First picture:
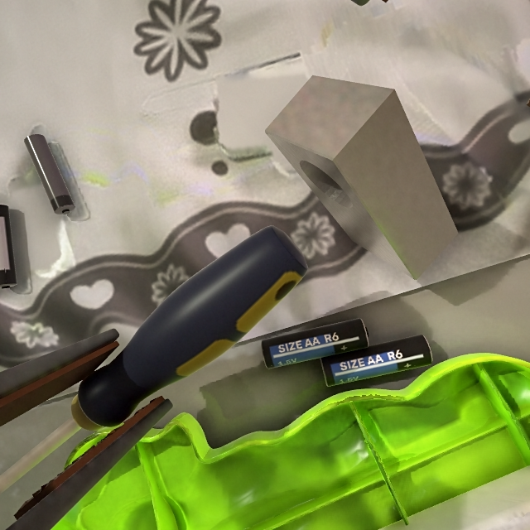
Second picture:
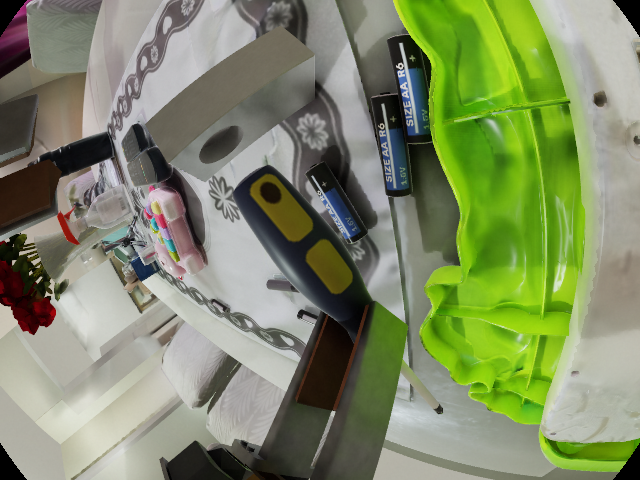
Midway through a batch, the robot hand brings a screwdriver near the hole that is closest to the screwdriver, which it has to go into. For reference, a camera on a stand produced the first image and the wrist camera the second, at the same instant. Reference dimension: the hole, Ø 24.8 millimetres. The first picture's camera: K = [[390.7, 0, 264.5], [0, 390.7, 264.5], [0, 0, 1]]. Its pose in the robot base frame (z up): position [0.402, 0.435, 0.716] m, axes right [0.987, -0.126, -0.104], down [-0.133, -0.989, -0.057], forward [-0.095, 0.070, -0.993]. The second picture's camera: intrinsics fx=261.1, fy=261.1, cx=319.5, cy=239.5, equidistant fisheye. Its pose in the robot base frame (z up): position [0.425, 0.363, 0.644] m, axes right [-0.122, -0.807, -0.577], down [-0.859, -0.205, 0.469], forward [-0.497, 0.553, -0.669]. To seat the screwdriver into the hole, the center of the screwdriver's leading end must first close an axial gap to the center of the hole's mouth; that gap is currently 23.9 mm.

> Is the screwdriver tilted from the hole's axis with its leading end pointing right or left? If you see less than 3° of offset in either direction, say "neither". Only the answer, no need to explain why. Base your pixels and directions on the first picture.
Right

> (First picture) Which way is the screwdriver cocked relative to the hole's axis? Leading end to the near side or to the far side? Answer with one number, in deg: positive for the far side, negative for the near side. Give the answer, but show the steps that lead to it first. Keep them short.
If it were straight, the screwdriver would be seen about 86° from end-on
It's seen about 96° from end-on
Its tail end leans 96 - 86 = 10° to the far side, so its leading end points to the near side
Final answer: -10

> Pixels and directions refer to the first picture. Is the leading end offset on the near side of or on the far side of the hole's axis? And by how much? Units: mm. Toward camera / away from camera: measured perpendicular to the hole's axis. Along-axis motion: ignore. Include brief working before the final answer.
The first picture: leading end at [293, 244], hole at [325, 184]
The second picture: leading end at [248, 176], hole at [221, 145]
Let g be the gap along the axis, d the offset away from the first picture's camera, and s the offset to the right in the first picture
s ≈ 5.5 mm
In the first picture it looks 22.4 mm out along the axis: 0.97 g + 0.22 d = 22.4
In the second picture it looks 0.9 mm across the axis (right is positive): 0.71 d + 0.7 s = 0.9
Solving: g = 24.0 mm, d = -4.2 mm
Final answer: 4.2 mm to the near side

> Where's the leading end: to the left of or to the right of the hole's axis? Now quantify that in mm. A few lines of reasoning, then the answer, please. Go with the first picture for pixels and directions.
Leading end at [293, 244], hole at [325, 184]
Gap along the axis ≈ 23.9 mm
Pushed straight in, it lands at [339, 192]
Its miss has a component of 15.5 px right
Scale that way ≈ 2.82 px/mm
Offset = 15.5 / 2.82 = 5.5 mm
Final answer: 5.5 mm right
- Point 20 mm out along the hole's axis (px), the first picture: [288, 226]
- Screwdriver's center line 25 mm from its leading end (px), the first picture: [240, 288]
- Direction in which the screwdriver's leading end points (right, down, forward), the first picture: [0.76, -0.62, -0.19]
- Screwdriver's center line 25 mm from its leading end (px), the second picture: [284, 222]
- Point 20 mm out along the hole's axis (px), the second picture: [245, 175]
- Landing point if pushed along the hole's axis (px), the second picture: [219, 138]

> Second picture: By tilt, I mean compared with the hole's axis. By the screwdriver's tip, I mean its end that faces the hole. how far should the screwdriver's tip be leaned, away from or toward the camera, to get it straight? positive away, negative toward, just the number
+13°

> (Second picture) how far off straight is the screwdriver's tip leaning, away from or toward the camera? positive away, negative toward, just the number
-13°
